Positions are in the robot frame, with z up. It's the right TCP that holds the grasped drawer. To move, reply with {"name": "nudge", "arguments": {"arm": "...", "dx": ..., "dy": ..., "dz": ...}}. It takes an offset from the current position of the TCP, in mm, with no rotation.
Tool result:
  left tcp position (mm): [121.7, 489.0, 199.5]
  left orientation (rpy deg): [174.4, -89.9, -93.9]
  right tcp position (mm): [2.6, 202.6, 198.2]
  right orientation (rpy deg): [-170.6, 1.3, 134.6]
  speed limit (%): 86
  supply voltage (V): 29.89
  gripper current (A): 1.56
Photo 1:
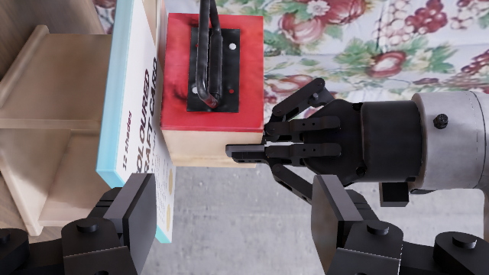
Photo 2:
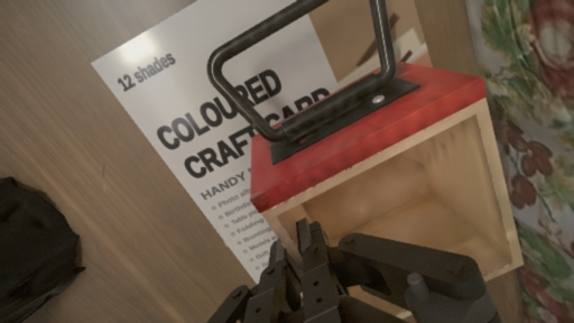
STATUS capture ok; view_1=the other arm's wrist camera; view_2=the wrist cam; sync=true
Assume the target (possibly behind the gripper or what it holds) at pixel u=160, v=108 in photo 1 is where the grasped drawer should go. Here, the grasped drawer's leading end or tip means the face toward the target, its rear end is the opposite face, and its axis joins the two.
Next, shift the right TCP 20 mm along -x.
{"name": "nudge", "arguments": {"arm": "right", "dx": -20.0, "dy": 0.0, "dz": 0.0}}
